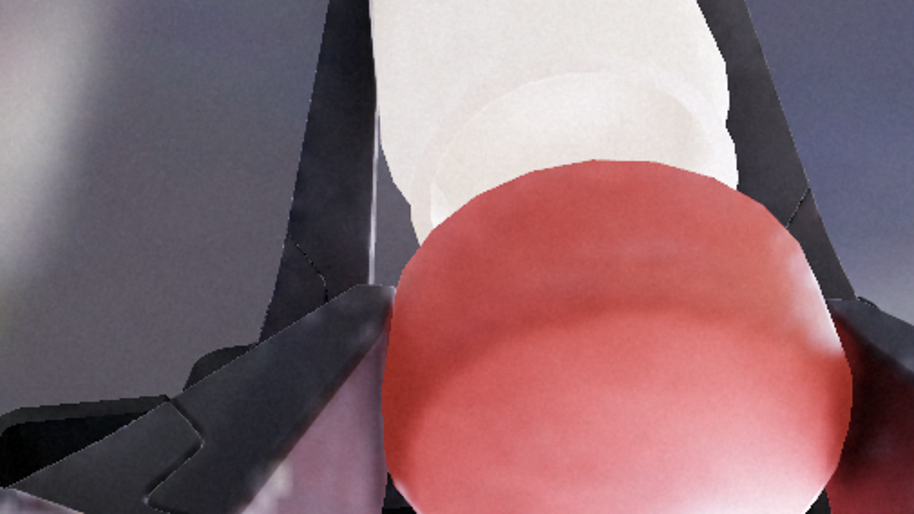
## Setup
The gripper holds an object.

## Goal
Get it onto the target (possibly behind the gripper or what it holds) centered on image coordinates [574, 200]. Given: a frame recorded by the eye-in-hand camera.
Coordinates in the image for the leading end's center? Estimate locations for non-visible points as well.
[602, 342]
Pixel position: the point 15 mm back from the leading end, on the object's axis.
[614, 456]
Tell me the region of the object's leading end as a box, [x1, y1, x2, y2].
[388, 159, 822, 491]
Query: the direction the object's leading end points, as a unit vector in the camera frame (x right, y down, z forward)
[0.03, -0.56, 0.83]
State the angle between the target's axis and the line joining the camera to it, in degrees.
37 degrees
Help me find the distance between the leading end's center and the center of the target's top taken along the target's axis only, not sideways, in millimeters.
13.8 mm
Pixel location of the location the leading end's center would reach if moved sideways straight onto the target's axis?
[596, 285]
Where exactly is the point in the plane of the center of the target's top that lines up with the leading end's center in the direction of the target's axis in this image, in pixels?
[580, 255]
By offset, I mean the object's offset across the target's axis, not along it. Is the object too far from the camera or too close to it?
Too far from the camera, by 7.4 mm.
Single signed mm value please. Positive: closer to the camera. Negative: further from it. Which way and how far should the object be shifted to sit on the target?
7.4
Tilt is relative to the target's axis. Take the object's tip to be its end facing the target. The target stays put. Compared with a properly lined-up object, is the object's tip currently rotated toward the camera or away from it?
The tip is rotated 4° away from the camera.
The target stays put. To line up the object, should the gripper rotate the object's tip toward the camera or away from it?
Rotate the tip 4° toward the camera.
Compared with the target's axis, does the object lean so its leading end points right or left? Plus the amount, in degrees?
Right, 5 degrees
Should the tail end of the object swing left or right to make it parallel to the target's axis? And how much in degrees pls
Right, 5 degrees
